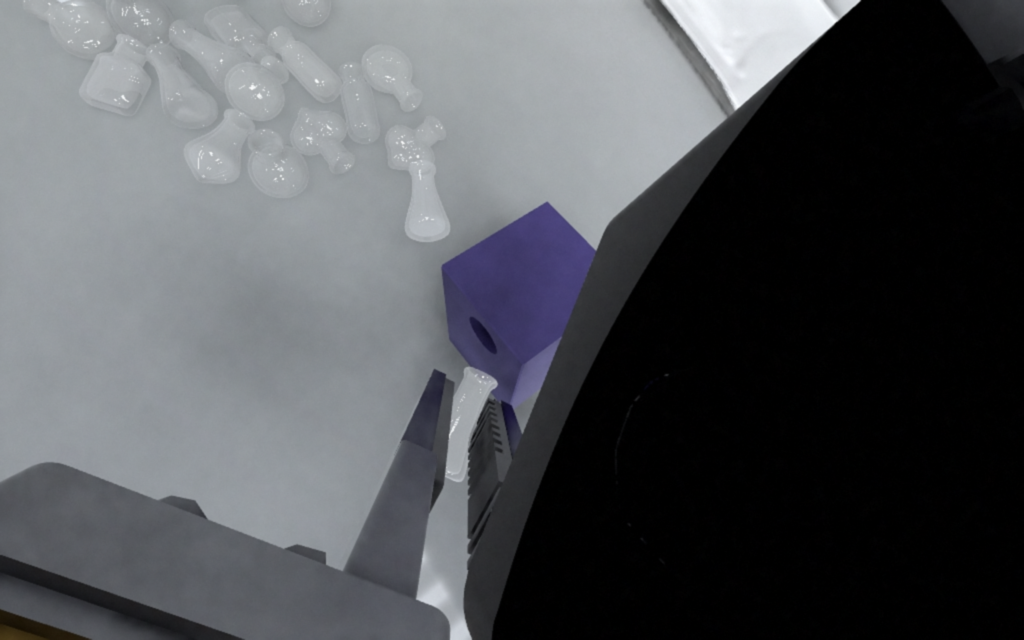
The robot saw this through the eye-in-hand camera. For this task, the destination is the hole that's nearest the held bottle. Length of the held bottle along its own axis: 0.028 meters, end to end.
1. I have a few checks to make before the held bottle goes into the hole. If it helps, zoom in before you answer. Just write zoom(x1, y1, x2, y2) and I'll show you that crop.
zoom(370, 260, 580, 470)
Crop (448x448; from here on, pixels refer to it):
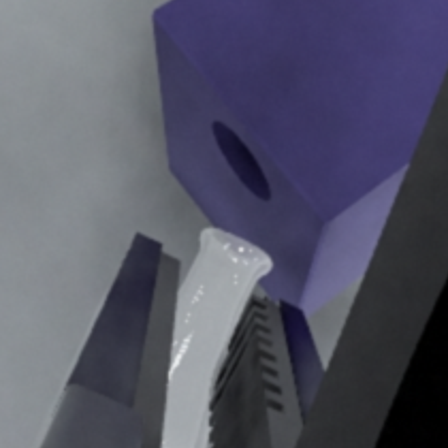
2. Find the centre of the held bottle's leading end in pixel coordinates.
[239, 245]
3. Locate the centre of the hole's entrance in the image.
[241, 161]
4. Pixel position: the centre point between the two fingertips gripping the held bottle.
[199, 315]
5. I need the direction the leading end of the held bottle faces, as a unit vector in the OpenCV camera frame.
[0.42, -0.83, 0.37]
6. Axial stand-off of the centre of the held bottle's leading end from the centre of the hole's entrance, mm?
4.6 mm
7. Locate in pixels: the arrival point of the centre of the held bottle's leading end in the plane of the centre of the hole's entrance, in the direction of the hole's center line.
[266, 225]
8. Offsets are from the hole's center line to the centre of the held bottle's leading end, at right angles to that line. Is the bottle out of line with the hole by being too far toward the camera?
No
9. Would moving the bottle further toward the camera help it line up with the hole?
Yes
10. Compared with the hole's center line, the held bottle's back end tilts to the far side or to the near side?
Near side
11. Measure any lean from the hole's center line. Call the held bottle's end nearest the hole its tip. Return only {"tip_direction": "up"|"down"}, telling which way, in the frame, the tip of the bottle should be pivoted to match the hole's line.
{"tip_direction": "down"}
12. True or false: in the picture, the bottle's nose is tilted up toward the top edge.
True
